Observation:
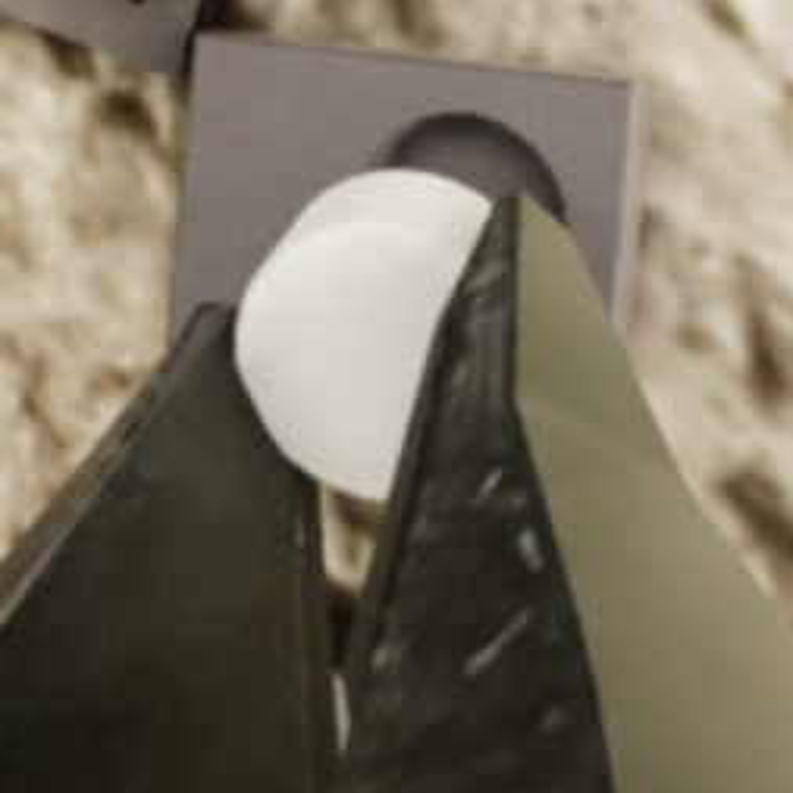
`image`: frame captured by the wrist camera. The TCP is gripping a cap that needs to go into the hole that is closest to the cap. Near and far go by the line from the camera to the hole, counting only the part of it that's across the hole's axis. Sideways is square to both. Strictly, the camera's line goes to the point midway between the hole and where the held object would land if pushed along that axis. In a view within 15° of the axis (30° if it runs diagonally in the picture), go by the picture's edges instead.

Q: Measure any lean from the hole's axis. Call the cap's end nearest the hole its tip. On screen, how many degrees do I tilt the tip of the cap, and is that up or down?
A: 15°, down
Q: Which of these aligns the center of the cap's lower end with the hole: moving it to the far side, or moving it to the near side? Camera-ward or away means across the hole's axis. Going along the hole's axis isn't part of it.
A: far side
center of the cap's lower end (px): [410, 297]
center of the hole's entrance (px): [456, 223]
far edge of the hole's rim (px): [368, 275]
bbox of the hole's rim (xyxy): [353, 111, 566, 335]
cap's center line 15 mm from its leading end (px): [377, 369]
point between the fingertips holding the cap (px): [341, 251]
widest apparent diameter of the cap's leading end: 277 px
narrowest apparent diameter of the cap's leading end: 244 px
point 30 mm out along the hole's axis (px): [386, 260]
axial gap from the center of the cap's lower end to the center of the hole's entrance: 47.6 mm
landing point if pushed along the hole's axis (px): [517, 228]
